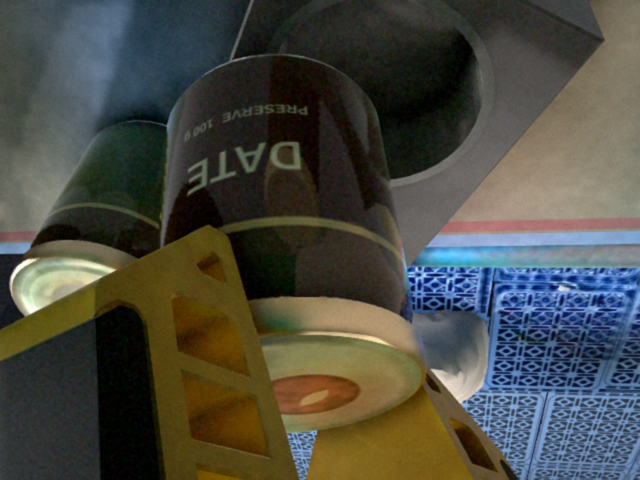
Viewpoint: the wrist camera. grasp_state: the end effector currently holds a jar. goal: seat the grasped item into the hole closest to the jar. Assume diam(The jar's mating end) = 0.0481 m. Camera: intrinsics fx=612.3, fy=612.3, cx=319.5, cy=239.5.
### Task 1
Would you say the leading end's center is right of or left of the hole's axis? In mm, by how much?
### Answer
Left, 21.9 mm

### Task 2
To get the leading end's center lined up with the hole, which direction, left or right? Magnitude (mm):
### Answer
Right, 21.9 mm

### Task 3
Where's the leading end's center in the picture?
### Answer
(274, 129)

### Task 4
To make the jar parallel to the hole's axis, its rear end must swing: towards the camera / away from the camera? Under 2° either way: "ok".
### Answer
Towards

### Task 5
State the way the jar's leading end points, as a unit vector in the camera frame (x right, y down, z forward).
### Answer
[-0.08, -0.82, 0.56]

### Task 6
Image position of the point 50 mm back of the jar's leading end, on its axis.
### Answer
(284, 323)

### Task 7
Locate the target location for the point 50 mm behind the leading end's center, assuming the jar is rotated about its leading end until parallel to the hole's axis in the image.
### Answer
(228, 298)

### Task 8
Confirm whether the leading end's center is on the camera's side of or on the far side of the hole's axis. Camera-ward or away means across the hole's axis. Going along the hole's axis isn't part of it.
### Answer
Far side

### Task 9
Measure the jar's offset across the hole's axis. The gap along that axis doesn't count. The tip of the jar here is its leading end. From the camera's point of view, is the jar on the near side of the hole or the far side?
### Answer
The far side.

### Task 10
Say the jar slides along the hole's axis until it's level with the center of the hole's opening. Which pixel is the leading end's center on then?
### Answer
(282, 100)

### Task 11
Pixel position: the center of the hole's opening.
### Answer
(373, 99)
